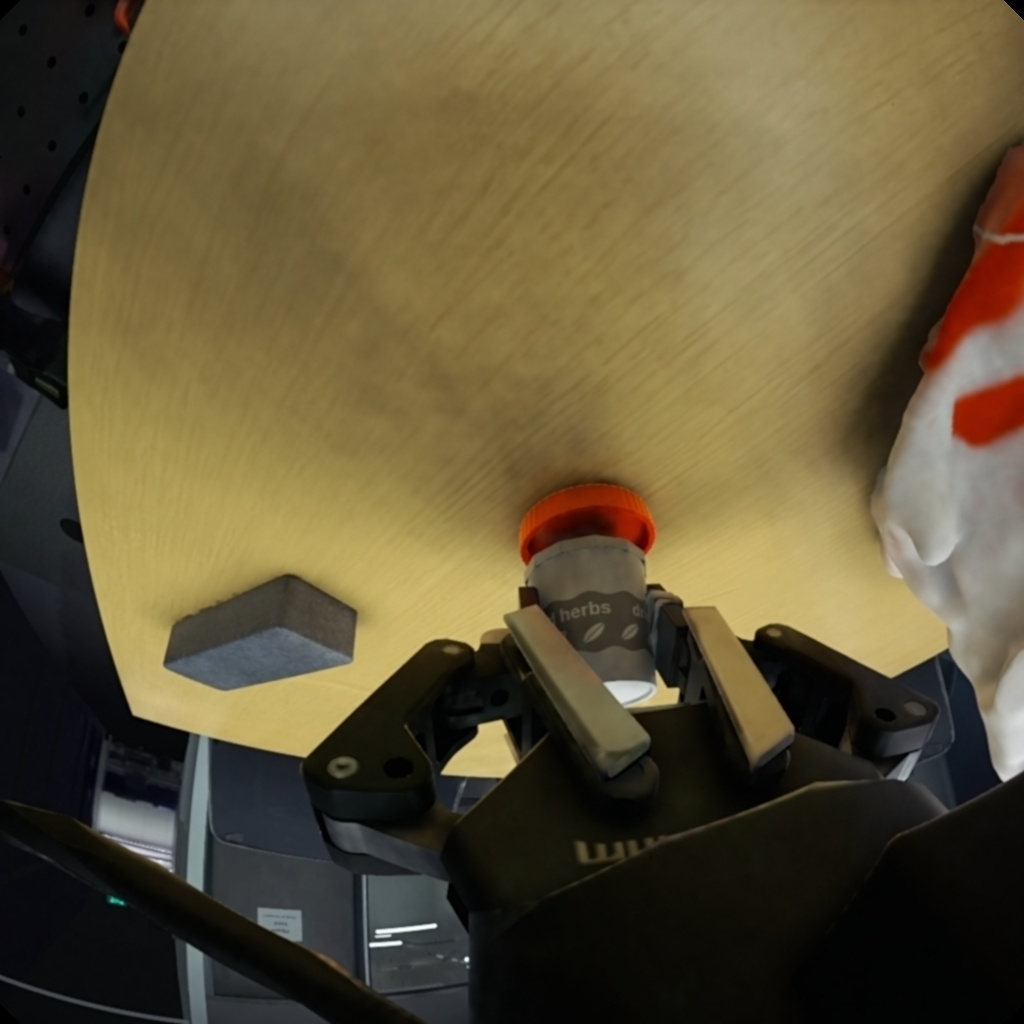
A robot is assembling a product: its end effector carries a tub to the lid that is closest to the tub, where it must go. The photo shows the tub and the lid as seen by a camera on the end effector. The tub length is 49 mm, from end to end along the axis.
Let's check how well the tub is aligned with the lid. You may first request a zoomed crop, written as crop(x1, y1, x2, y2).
crop(430, 480, 700, 750)
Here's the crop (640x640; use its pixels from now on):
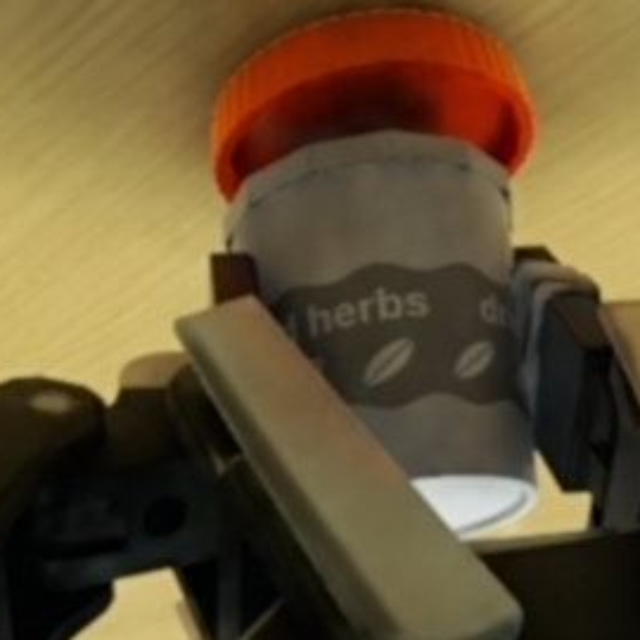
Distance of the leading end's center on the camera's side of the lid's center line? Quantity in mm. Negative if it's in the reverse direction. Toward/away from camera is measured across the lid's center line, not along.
-3
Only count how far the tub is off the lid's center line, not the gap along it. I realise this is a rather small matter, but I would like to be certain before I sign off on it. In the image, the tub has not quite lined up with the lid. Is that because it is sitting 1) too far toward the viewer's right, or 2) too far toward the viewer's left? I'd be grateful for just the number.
2
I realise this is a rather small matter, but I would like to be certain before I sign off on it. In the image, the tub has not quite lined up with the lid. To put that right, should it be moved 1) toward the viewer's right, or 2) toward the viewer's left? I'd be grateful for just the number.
1
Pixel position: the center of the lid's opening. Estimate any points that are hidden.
(376, 160)
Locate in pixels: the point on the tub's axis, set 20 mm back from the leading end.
(384, 329)
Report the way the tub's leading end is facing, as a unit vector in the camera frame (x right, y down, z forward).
[-0.04, -0.79, 0.61]
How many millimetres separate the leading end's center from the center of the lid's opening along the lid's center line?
8 mm
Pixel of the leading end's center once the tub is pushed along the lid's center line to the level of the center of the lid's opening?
(361, 173)
